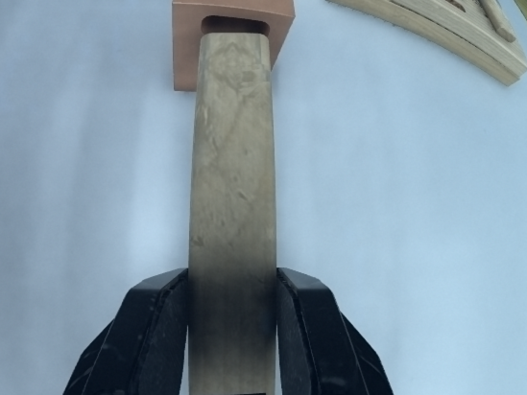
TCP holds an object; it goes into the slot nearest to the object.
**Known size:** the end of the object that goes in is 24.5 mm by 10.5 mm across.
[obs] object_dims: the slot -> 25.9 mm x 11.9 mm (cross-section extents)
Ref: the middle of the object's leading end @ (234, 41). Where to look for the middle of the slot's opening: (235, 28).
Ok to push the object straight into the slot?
No. Roll the object 8 degrees clockwise, as seen from its tail end. Then push it straight in.

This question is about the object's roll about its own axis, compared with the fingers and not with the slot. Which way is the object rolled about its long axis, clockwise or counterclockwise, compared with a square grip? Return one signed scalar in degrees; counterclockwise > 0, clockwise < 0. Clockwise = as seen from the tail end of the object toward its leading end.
-2
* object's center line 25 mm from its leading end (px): (233, 91)
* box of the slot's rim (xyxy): [200, 15, 269, 41]
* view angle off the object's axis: 44 degrees
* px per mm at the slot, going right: 2.7
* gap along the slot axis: 7.7 mm
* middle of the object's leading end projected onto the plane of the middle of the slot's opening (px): (235, 28)
